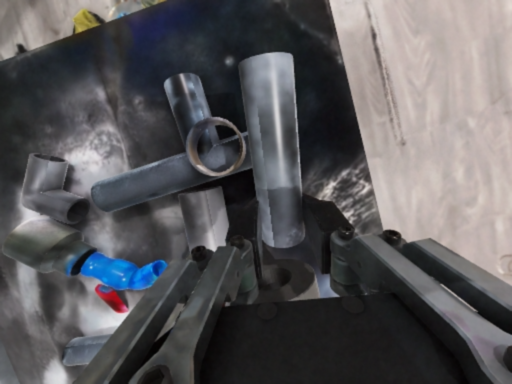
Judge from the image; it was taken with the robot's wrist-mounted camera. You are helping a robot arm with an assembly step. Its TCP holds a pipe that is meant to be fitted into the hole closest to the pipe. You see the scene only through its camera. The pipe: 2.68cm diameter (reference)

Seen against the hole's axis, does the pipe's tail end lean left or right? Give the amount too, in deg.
Right, 5.5 deg
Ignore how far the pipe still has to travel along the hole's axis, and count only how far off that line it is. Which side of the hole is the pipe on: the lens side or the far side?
the lens side
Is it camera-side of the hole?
Yes.
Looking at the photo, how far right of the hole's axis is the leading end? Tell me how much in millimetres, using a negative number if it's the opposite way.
13.9
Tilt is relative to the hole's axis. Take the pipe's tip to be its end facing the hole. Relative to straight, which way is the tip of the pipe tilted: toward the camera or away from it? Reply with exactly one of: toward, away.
away
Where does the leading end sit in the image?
(283, 235)
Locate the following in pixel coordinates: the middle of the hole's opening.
(271, 278)
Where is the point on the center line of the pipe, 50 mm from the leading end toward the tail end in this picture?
(275, 158)
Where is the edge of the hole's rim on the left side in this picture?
(251, 282)
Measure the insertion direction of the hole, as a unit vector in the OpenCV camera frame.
[0.23, 0.97, 0.10]
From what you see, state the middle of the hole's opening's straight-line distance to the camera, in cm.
15.6 cm
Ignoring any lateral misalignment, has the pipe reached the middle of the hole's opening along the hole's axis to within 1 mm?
No
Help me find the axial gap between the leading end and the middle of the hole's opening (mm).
29.4 mm
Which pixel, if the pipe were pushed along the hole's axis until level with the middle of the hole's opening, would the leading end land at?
(293, 278)
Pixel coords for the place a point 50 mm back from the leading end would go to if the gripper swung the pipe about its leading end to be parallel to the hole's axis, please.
(265, 159)
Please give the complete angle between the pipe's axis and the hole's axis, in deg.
14.2 deg
